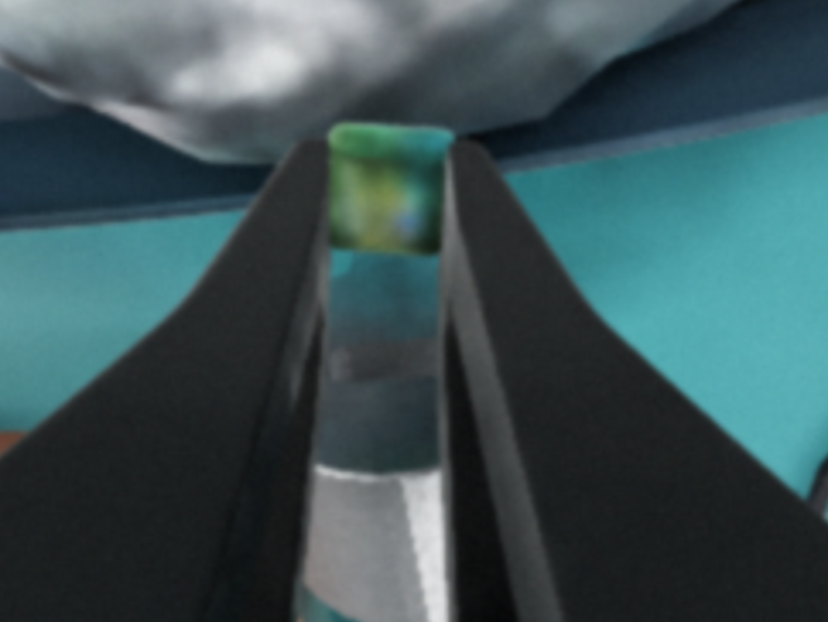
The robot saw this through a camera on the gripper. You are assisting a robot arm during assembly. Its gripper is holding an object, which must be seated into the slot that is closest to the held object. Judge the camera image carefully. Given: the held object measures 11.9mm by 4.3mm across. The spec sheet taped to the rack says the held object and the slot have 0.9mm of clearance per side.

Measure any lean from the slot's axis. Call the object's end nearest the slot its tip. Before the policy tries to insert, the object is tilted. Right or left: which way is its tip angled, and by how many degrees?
Left, 11.0 degrees

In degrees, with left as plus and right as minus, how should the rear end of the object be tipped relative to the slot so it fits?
+11.0°

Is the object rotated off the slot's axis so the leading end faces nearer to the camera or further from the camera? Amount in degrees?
further, 1.6°

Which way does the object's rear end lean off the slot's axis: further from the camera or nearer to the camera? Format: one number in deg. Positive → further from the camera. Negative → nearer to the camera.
-1.6

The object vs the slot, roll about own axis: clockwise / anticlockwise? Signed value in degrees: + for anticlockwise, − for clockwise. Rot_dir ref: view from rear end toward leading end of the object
-1.2

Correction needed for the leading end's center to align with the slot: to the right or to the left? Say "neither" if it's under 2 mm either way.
neither

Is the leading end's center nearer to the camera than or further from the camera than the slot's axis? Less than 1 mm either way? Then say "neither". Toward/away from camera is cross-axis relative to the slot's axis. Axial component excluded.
nearer

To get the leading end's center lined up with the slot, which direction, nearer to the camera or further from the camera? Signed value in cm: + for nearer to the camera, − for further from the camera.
-0.41

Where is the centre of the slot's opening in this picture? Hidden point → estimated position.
(391, 360)

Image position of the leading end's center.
(383, 245)

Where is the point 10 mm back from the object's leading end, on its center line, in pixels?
(391, 164)

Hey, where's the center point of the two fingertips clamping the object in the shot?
(386, 186)

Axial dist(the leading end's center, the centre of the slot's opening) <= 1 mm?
no

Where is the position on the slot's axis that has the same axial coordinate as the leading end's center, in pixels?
(366, 222)

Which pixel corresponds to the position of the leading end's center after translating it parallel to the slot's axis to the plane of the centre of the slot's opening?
(407, 383)
